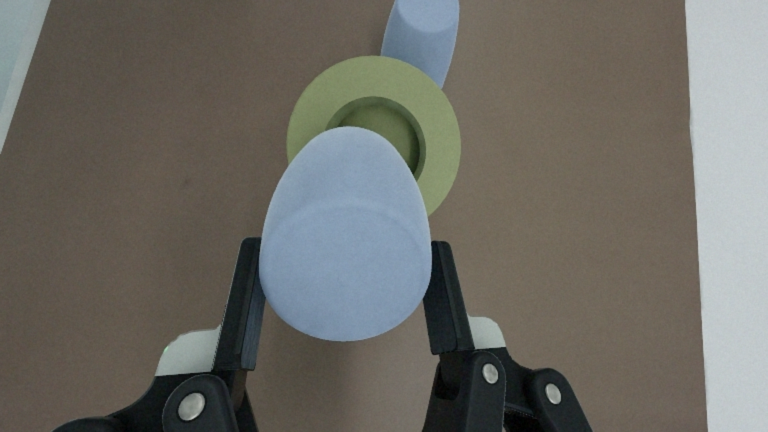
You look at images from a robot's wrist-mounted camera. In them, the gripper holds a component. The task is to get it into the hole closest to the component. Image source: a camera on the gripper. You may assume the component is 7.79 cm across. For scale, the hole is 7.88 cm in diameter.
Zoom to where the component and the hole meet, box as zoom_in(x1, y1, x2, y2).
zoom_in(190, 60, 450, 320)
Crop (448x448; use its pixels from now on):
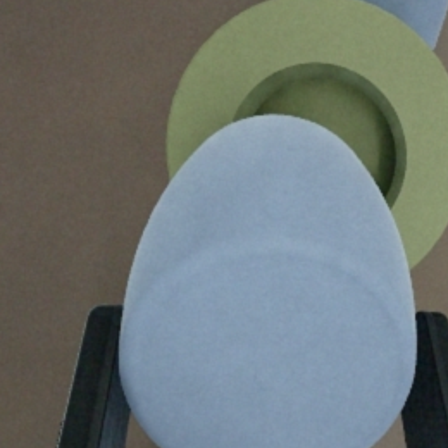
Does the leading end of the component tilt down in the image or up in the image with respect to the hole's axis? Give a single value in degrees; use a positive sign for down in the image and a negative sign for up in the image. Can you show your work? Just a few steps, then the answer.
Leading end at (278, 218)
50 mm back along its center line: (276, 265)
If it were straight, that would be at (256, 242)
The difference has a component of 23.7 px down in the image
At about 3.39 px/mm, that's 23.7 / 3.39 = 7.0 mm
Its tail end leans asin(7.0 / 50) = 8° that way, so its leading end points up in the image
Final answer: -8
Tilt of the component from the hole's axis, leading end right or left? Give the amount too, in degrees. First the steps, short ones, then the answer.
Leading end at (278, 218)
50 mm back along its center line: (276, 265)
If it were straight, that would be at (256, 242)
The difference has a component of 18.9 px right
At about 3.46 px/mm, that's 18.9 / 3.46 = 5.5 mm
Its tail end leans asin(5.5 / 50) = 6° that way, so its leading end points left
Final answer: left, 6 degrees
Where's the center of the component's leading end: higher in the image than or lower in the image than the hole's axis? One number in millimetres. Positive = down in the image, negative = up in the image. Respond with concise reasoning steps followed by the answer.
Leading end at (278, 218), hole at (316, 160)
Gap along the axis ≈ 24.2 mm
Pushed straight in, it lands at (284, 211)
Its miss has a component of 51.0 px down in the image
Scale that way ≈ 2.3 px/mm
Offset = 51.0 / 2.3 = 22.2 mm
Final answer: 22.2
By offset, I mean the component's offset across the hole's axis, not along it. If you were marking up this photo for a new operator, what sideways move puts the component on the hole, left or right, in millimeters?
Right, 14.3 mm
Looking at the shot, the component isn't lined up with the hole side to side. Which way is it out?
Left
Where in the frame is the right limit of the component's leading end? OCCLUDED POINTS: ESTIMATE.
(375, 215)
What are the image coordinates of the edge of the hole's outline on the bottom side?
(317, 249)
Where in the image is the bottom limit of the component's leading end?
(281, 306)
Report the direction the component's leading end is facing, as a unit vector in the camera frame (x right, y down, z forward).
[-0.11, -0.38, 0.92]
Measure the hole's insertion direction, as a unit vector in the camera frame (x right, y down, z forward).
[0.00, -0.24, 0.97]
